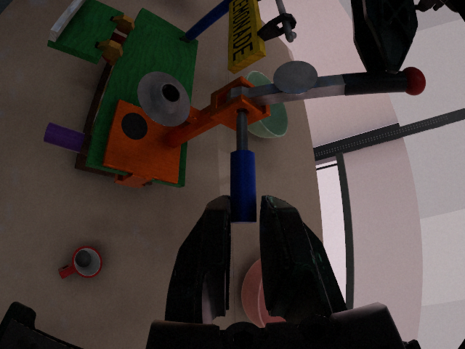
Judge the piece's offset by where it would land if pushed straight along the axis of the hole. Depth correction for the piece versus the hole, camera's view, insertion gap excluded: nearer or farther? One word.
farther
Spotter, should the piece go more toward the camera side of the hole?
No
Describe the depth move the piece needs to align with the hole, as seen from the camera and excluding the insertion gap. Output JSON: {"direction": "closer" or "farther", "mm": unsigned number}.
{"direction": "farther", "mm": 5}
